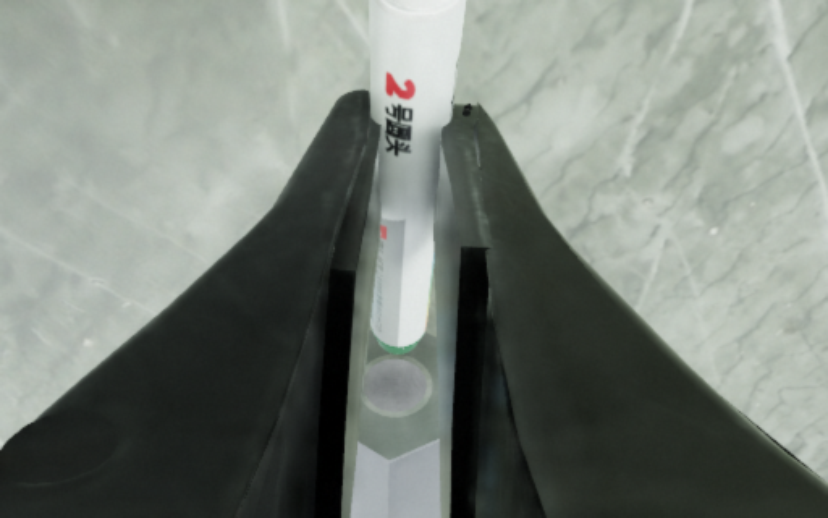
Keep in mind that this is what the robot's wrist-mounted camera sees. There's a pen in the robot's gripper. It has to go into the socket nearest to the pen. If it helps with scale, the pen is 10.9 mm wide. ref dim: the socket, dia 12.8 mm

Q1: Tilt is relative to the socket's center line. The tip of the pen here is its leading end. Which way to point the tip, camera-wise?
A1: Toward the camera.

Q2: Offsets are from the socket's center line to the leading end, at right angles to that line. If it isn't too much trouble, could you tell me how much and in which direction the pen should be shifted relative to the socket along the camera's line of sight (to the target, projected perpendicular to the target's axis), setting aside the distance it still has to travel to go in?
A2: 7.3 mm toward the camera

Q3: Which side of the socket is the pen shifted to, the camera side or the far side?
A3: The far side, 7.3 mm.

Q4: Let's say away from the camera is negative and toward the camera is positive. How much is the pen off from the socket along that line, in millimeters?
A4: -7.3 mm
